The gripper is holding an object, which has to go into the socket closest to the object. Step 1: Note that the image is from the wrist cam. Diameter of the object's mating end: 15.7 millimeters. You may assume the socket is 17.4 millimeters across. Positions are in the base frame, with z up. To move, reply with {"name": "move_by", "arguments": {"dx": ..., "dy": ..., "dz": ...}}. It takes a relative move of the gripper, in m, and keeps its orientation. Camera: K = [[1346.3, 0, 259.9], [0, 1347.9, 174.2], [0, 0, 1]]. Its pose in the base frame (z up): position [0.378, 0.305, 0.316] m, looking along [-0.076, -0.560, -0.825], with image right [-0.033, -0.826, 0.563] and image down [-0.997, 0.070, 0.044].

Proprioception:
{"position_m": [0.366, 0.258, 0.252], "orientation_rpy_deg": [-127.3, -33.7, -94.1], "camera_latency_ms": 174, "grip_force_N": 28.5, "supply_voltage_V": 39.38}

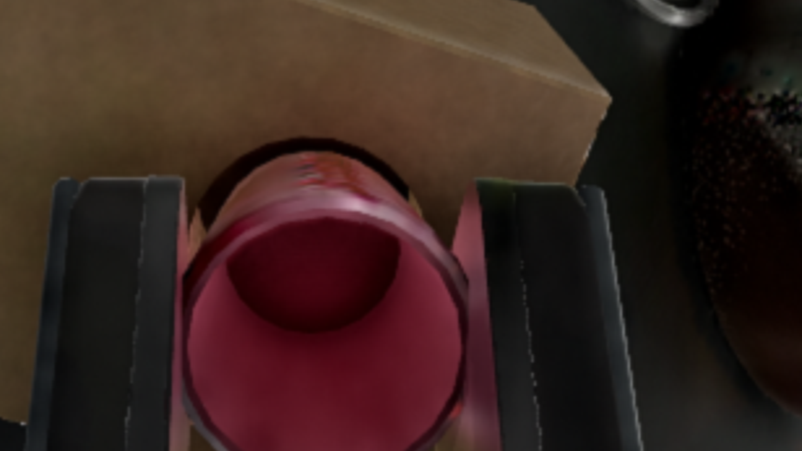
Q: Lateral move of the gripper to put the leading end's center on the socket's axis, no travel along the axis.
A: {"name": "move_by", "arguments": {"dx": -0.003, "dy": 0.000, "dz": -0.001}}
